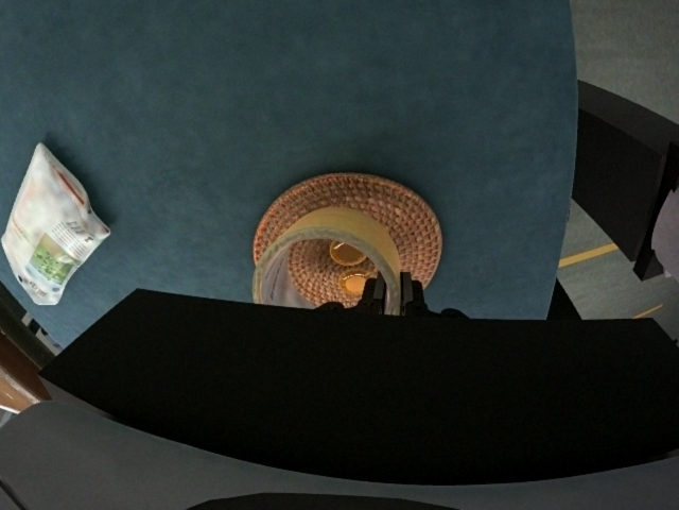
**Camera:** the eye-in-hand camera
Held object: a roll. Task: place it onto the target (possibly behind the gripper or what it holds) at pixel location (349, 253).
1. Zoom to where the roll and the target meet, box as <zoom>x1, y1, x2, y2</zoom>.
<zoom>230, 170, 440, 380</zoom>
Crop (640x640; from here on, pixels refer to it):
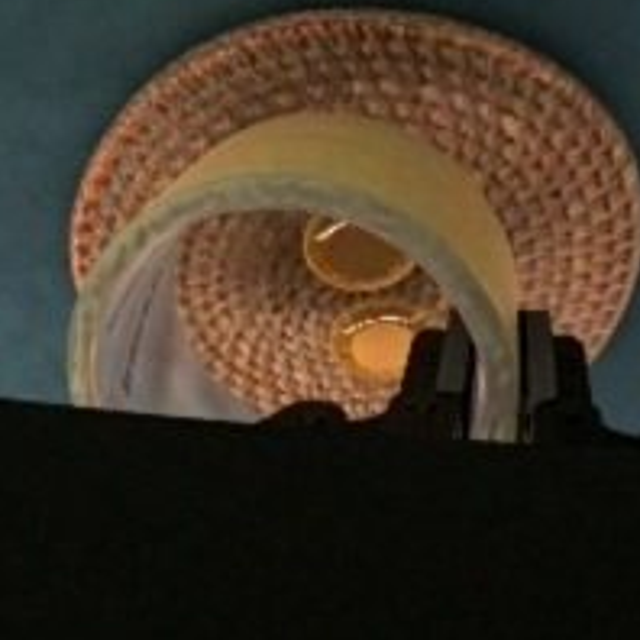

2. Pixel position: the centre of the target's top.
x=362, y=253

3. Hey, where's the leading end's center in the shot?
x=329, y=296

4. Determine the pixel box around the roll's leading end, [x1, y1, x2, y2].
[150, 113, 516, 456]

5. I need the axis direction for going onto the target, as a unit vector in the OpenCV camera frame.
[0.00, -0.62, 0.78]

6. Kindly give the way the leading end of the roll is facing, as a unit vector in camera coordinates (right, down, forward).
[0.16, -0.35, 0.92]

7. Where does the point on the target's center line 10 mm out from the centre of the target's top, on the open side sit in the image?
x=363, y=278

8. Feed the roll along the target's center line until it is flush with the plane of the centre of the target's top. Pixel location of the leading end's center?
x=329, y=244

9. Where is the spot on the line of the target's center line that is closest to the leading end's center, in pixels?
x=364, y=304

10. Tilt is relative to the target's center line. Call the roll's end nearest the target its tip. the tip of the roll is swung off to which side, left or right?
right

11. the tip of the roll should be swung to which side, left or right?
left

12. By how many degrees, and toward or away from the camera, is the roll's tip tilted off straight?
18 degrees, away from the camera.

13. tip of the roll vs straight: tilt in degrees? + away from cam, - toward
+18°

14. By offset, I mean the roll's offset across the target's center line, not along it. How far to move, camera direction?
3.0 mm away from the camera.

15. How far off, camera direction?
3.0 mm too close to the camera.

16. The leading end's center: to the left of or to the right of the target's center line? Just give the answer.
left
